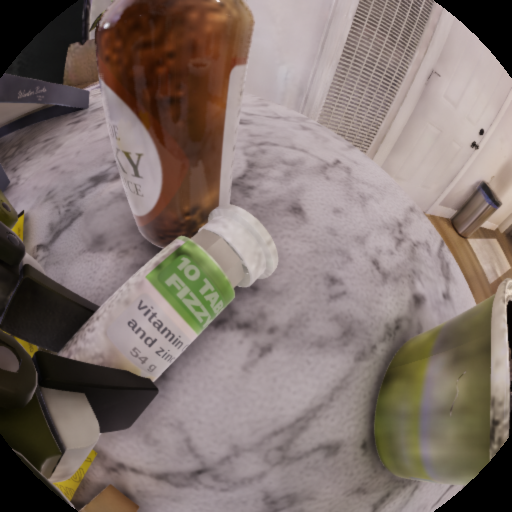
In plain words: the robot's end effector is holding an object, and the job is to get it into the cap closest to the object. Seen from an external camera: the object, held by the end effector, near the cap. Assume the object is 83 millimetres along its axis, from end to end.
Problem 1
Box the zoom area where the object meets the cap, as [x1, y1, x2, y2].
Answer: [40, 190, 300, 450]
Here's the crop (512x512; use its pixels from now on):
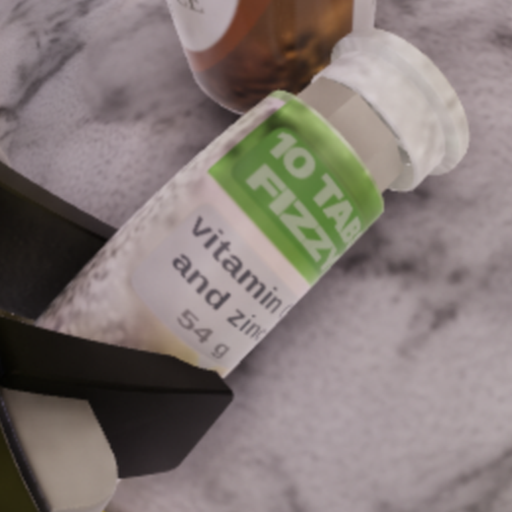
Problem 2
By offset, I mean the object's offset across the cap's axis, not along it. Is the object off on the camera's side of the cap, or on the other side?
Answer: the camera's side
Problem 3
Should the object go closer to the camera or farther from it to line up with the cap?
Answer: Farther
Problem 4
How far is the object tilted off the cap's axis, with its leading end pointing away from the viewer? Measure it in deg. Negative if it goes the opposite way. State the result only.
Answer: -1
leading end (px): (355, 128)
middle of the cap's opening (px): (359, 137)
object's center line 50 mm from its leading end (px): (153, 320)
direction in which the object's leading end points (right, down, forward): [0.62, -0.62, 0.48]
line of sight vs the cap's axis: 68 degrees
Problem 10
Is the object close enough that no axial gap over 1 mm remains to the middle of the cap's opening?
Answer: yes
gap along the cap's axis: 0 mm
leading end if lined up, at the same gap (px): (359, 137)
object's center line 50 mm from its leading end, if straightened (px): (151, 318)
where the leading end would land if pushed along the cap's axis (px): (356, 127)
